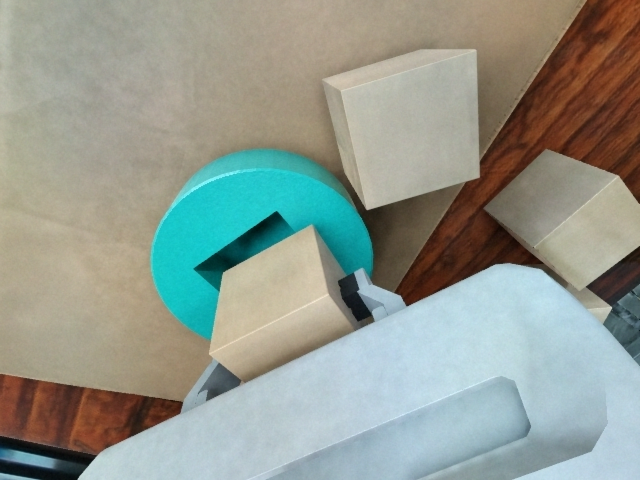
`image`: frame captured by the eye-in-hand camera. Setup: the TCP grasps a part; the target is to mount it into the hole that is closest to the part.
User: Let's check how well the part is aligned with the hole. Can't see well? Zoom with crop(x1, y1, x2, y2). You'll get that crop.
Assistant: crop(130, 120, 490, 480)
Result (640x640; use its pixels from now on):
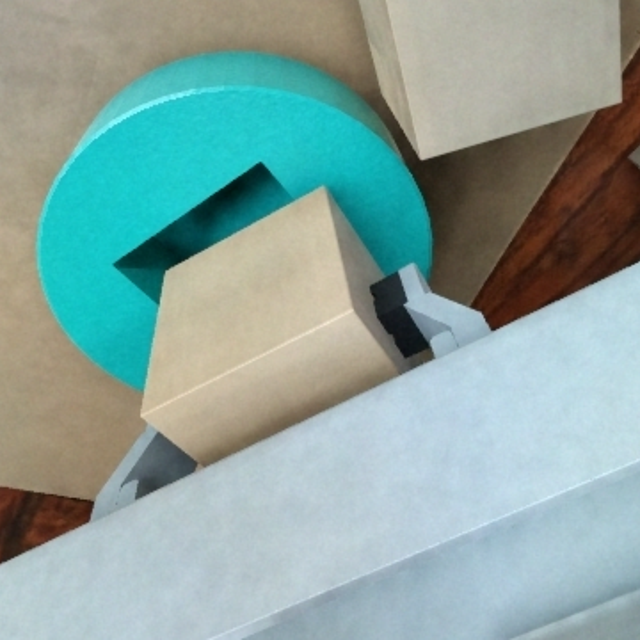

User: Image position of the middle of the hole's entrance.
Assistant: (243, 274)

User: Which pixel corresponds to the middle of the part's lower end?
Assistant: (289, 286)

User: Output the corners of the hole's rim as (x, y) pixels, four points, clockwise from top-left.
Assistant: (111, 264), (261, 160), (365, 283), (229, 368)

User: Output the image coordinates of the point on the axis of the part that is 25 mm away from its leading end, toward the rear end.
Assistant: (295, 338)

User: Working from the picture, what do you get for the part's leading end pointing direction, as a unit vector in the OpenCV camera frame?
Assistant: [-0.14, -0.54, 0.83]

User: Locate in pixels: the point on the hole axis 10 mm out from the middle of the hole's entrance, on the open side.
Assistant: (243, 291)

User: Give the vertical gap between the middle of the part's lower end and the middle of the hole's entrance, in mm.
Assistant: 4

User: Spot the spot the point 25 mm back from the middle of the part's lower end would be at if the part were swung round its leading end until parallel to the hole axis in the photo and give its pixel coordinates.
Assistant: (293, 334)

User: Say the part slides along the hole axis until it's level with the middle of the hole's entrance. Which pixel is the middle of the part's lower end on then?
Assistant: (288, 279)

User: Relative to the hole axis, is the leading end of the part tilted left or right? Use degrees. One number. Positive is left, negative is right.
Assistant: 1

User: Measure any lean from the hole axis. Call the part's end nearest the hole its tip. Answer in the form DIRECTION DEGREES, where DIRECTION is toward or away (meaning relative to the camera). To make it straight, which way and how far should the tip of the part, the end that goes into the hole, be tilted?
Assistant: away 3

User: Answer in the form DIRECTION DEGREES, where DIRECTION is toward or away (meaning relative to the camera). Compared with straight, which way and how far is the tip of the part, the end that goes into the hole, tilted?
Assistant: toward 3

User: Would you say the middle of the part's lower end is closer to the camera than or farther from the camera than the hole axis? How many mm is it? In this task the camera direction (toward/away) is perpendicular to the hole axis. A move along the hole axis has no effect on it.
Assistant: 3 mm farther

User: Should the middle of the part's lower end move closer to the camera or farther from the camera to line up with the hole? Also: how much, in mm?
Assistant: 3 mm closer

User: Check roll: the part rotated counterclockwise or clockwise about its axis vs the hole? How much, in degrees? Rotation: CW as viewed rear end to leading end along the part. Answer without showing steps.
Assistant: 5° clockwise

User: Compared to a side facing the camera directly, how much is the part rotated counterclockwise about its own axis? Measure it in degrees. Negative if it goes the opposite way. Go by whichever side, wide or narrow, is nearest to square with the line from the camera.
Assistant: 26

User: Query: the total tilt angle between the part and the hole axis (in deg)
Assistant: 4
